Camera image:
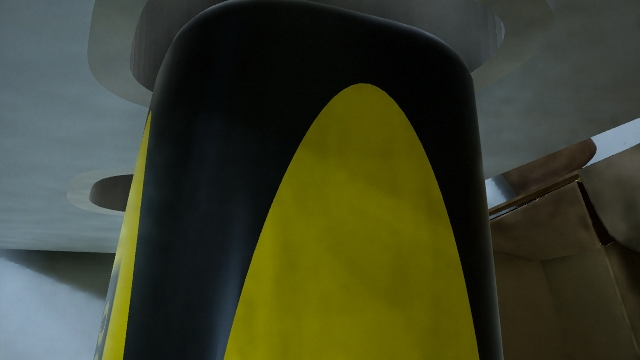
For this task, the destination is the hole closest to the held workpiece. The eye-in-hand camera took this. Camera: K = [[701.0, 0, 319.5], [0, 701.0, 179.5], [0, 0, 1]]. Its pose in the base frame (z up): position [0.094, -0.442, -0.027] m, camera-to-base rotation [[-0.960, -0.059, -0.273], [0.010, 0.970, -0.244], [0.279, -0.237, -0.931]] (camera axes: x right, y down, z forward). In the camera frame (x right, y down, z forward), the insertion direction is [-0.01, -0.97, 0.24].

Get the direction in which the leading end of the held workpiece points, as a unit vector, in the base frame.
[-0.07, -1.00, -0.02]

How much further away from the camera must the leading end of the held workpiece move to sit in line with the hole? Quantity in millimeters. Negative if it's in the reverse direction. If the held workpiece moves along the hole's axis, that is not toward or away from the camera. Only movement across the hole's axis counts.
2.0

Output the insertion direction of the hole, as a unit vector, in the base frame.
[0.00, -1.00, 0.00]

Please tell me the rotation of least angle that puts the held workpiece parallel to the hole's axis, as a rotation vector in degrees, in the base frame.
[-1, 0, 4]

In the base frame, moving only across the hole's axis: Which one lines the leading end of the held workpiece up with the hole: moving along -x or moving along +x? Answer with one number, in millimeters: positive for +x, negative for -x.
-0.4

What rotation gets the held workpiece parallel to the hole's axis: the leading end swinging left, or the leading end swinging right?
left

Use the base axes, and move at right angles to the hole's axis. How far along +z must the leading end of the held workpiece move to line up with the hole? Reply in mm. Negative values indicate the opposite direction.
-2.0

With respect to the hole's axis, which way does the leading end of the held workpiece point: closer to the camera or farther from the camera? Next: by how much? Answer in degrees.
farther, 2°

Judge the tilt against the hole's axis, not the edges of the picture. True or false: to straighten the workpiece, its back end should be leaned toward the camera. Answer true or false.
false

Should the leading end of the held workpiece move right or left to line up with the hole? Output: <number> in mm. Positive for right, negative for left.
-0.1

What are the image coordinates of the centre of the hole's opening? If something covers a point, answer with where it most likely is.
(308, 61)

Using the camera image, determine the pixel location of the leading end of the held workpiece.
(310, 52)

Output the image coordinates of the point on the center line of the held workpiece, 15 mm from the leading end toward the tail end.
(297, 246)

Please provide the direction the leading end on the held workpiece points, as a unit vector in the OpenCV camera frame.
[0.05, -0.96, 0.28]

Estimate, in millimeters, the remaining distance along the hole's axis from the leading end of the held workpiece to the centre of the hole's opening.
0.2 mm

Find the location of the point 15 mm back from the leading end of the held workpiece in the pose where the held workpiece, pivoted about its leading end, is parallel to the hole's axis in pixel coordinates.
(311, 247)

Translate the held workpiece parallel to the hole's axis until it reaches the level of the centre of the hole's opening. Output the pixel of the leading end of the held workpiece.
(310, 50)

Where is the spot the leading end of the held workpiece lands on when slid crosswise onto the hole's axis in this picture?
(308, 63)
